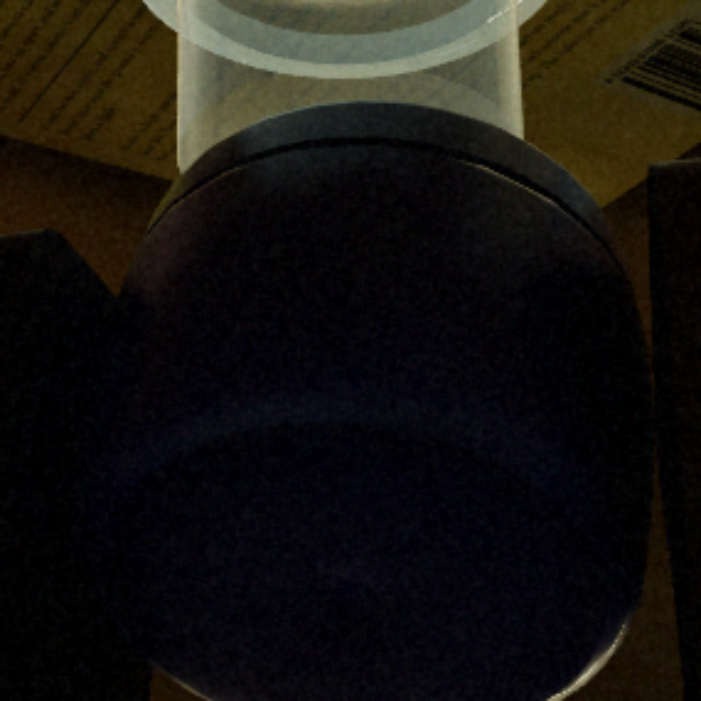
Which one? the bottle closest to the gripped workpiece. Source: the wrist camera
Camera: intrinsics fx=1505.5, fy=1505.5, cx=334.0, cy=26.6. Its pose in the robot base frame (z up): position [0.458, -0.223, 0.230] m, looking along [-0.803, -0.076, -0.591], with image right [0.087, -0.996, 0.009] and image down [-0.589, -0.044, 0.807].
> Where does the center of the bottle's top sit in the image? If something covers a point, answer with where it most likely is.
[351, 164]

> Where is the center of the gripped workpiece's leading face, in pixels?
[384, 287]

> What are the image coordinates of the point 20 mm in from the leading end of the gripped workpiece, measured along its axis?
[354, 560]

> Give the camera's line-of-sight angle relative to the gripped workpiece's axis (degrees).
44 degrees

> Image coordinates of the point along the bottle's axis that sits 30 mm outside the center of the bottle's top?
[359, 639]

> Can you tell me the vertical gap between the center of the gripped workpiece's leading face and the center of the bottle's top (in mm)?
9.3 mm

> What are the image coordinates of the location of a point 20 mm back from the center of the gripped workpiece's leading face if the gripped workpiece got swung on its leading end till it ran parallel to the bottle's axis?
[395, 622]

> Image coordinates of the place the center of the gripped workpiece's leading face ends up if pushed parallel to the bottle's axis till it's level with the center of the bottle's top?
[380, 159]

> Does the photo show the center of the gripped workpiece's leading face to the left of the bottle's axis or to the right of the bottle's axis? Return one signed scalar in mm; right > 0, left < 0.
2.0

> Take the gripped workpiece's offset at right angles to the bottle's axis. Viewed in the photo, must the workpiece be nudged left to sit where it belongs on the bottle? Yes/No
Yes

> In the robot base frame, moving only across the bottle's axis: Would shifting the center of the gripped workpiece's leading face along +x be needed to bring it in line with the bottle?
no

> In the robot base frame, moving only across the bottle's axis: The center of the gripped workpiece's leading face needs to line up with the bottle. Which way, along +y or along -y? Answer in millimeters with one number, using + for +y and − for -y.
1.9

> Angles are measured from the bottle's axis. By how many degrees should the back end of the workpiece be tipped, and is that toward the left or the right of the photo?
6°, toward the right.

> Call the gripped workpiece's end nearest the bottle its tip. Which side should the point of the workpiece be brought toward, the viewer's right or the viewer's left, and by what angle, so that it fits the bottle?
The viewer's left, 6°

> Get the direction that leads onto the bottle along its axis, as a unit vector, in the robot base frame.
[0.00, 0.00, -1.00]

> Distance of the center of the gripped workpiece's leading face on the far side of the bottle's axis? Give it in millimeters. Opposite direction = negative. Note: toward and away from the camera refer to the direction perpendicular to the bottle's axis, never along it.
-0.6

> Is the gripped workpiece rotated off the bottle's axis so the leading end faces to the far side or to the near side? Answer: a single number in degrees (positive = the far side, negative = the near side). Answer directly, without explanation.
20

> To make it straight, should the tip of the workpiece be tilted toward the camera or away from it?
The tip should be tilted 20° toward the camera.

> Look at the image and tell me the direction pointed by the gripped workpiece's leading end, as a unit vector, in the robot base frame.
[-0.33, -0.14, -0.93]

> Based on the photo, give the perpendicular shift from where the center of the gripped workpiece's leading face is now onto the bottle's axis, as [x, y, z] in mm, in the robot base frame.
[-0.8, 1.9, 0.0]

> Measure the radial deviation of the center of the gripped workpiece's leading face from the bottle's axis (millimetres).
2.0 mm
